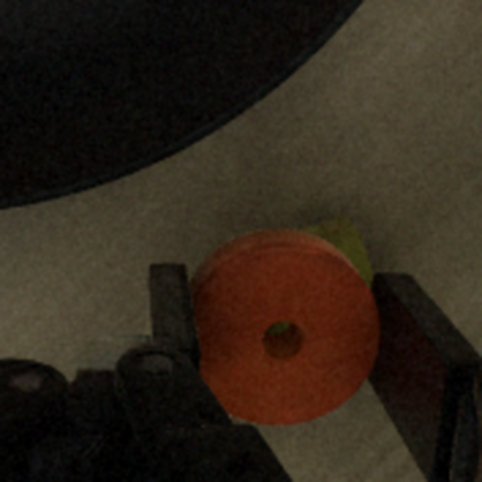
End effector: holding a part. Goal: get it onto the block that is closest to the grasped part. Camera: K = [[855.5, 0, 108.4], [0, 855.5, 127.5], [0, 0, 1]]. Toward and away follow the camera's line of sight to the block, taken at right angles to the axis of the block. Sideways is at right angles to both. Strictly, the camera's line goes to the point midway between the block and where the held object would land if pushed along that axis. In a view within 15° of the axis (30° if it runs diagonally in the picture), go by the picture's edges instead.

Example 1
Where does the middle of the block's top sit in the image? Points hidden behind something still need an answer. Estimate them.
(309, 310)
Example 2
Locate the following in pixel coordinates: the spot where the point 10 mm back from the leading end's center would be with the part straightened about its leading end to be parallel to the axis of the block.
(280, 333)
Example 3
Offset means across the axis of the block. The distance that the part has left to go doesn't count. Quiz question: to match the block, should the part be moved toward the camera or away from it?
Away from it
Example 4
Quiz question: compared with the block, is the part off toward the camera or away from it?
Toward it
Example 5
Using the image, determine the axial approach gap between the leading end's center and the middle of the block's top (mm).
20
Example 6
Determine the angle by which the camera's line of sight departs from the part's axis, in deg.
28
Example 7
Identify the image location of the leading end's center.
(272, 315)
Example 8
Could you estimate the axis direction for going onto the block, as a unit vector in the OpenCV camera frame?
[0.05, -0.12, 0.99]
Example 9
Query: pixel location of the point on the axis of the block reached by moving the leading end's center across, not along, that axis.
(327, 343)
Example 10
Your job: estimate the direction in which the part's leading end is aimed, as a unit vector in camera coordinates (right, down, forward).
[0.00, -0.23, 0.97]
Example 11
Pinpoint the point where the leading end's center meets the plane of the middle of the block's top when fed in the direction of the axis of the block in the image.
(260, 284)
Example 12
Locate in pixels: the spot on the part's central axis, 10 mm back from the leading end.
(282, 339)
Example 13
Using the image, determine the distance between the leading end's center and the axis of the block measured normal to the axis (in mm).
12
